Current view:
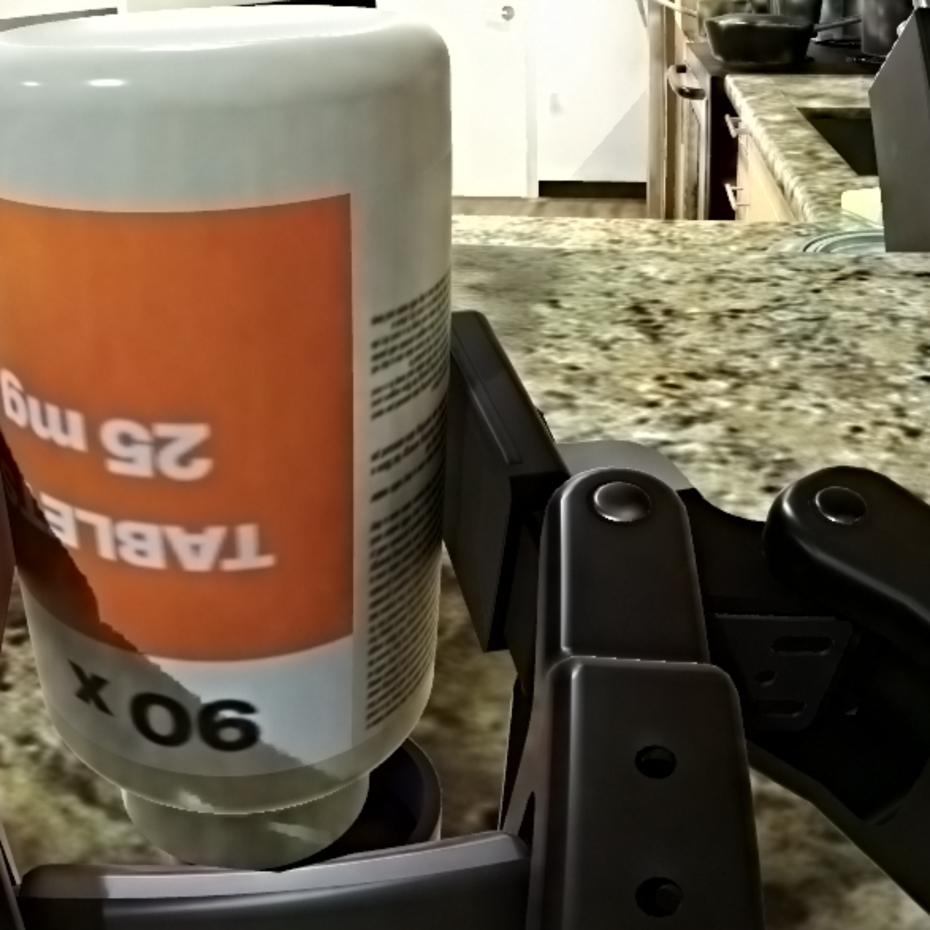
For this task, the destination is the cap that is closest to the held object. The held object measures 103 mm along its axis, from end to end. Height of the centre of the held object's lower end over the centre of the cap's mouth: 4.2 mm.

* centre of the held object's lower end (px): (245, 777)
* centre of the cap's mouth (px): (301, 793)
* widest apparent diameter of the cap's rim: 247 px
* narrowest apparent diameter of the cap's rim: 169 px
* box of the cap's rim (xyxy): [177, 715, 423, 884]
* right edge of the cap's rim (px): (424, 780)
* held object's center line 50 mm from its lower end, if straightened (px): (218, 482)
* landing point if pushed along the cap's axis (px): (246, 797)

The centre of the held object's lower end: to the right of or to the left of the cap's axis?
left

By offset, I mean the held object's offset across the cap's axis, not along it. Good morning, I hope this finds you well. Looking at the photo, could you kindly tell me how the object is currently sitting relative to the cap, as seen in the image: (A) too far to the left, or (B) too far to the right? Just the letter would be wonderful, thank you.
A

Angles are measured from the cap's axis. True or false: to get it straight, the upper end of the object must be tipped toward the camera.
False

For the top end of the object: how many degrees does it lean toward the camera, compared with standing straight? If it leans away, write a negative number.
+2°

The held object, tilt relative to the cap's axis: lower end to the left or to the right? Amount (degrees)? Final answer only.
left, 1 degree
